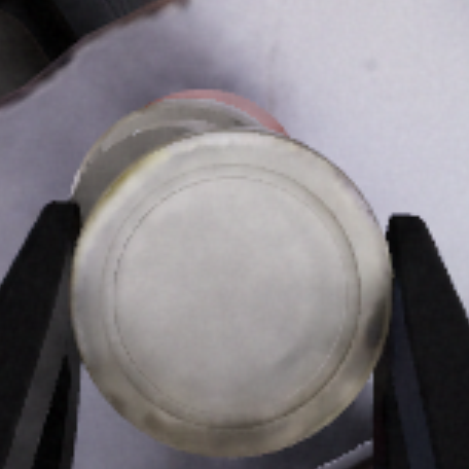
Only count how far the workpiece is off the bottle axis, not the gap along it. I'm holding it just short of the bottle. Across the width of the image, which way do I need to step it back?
To the left.

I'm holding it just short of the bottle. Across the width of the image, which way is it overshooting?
To the right.

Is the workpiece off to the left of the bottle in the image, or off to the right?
It's off to the right.

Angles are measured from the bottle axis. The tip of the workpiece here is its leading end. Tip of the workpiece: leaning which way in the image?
Left

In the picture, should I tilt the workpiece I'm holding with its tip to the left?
No

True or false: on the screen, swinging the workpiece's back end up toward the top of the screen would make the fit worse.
True

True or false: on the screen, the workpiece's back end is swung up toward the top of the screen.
True

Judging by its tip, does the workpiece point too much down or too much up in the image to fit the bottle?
down

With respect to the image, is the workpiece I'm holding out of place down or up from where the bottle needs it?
down

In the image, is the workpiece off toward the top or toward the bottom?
Bottom
